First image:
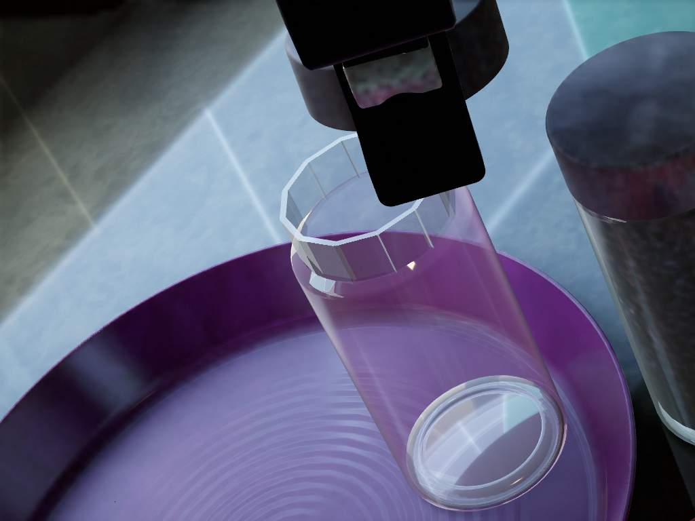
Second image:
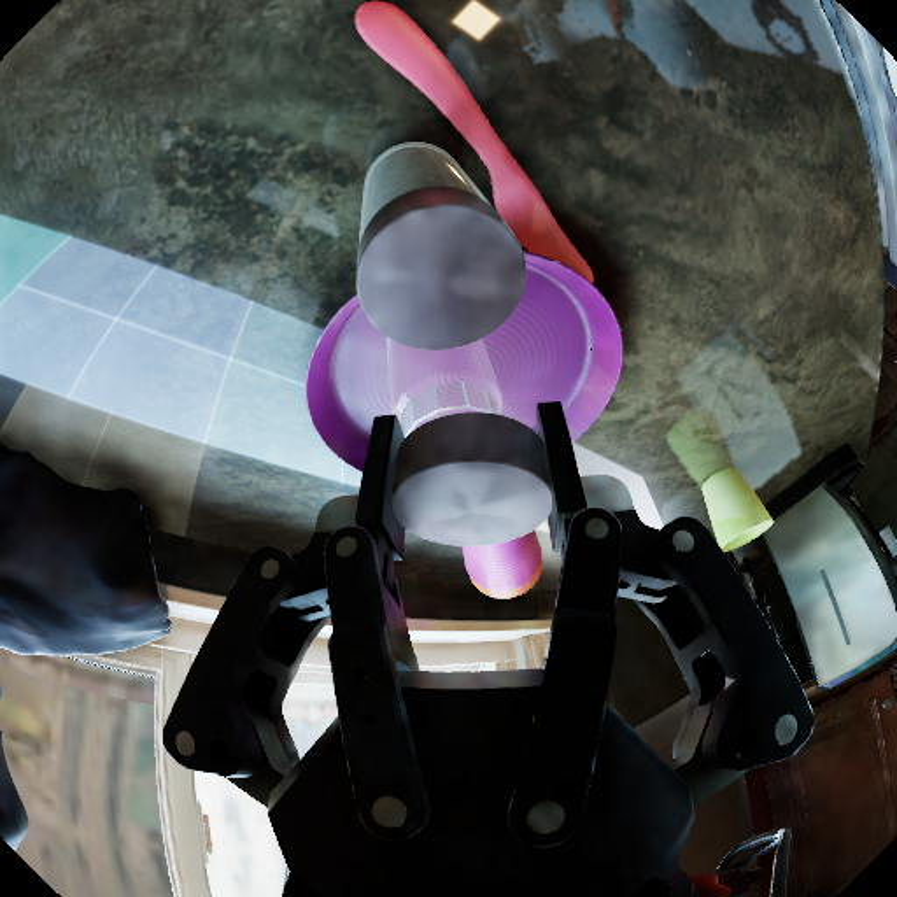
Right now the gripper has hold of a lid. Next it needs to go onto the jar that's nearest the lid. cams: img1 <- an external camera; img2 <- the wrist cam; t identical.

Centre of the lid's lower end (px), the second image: (471, 465)
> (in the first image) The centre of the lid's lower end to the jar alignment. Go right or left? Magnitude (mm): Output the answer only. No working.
Left, 19 mm
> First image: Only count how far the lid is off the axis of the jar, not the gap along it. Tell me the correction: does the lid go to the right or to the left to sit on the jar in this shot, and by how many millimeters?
To the left, 19 millimeters
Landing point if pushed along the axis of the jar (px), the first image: (446, 163)
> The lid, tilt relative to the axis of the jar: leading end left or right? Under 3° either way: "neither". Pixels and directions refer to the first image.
Left
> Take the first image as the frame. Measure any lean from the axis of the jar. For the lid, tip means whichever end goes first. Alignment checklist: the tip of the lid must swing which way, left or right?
right
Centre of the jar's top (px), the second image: (453, 441)
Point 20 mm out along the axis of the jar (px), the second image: (463, 488)
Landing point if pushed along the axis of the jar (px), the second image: (457, 402)
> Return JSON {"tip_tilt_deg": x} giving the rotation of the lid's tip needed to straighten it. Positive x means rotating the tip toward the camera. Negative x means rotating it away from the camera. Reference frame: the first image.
{"tip_tilt_deg": -8}
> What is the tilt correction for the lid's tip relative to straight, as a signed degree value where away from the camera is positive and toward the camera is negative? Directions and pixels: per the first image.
+8°
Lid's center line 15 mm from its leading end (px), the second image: (473, 511)
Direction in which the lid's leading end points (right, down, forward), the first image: [0.30, 0.80, 0.52]
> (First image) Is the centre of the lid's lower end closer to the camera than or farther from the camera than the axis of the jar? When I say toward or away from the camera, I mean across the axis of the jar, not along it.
Closer
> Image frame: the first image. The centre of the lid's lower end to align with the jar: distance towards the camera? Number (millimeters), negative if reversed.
-7
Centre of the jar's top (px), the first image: (358, 184)
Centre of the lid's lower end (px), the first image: (406, 74)
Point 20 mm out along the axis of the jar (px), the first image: (324, 114)
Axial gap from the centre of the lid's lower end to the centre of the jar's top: 25 mm
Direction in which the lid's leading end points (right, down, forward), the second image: [0.01, -0.76, 0.64]
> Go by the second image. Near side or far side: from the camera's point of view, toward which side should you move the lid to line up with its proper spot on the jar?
Far side
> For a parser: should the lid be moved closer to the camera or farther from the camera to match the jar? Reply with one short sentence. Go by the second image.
It should be moved farther from the camera.
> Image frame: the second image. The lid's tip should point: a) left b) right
a
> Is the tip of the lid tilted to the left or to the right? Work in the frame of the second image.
The tip is tilted to the right.
